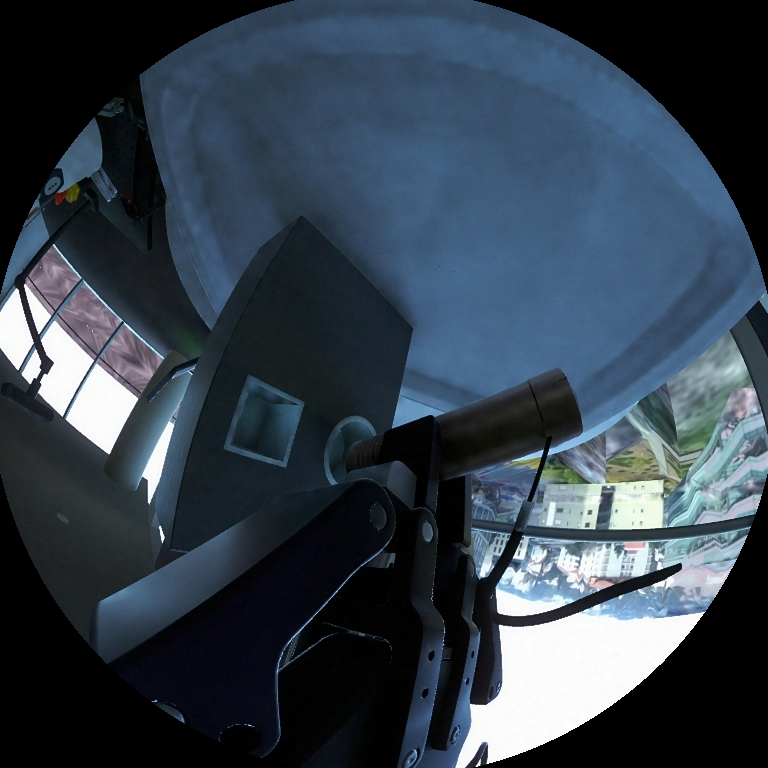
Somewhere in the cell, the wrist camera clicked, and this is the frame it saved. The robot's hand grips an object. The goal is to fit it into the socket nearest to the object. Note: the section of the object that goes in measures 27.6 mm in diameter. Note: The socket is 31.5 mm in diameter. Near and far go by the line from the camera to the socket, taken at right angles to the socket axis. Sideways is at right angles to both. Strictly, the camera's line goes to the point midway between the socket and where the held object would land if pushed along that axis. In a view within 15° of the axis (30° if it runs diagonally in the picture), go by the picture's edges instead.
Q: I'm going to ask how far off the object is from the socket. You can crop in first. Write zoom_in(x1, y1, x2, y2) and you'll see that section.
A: zoom_in(250, 270, 640, 660)
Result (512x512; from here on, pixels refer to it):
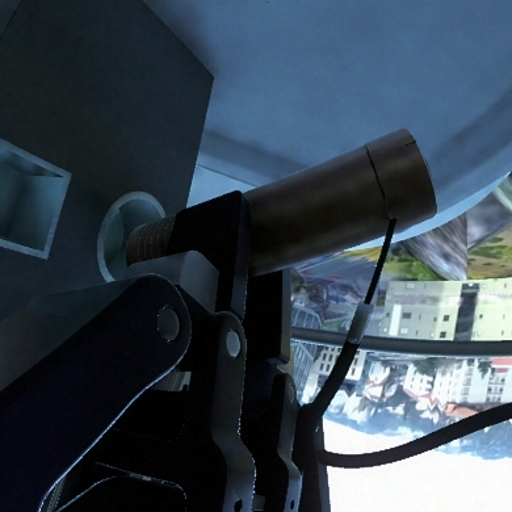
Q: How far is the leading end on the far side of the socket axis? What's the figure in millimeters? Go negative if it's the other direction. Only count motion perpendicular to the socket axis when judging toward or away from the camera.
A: 4.0
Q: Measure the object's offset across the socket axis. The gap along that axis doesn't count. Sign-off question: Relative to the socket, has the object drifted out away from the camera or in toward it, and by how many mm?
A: Out away from the camera, 4.0 mm
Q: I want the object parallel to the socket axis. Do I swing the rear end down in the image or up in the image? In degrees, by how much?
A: down, 22°
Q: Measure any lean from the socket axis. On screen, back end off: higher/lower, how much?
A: Higher, 22°
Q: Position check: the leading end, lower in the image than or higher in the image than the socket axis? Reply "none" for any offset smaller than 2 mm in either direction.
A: lower
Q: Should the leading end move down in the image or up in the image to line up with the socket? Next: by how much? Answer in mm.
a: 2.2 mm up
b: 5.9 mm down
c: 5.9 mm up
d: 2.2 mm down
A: c
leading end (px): (151, 263)
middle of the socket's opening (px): (136, 242)
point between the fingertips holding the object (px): (236, 236)
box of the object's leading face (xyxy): [124, 225, 174, 301]
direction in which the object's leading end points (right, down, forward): [-0.81, 0.38, 0.46]
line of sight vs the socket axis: 48°
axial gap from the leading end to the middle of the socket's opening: 5.3 mm
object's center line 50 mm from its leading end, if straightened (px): (289, 288)
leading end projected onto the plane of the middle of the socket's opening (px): (140, 260)
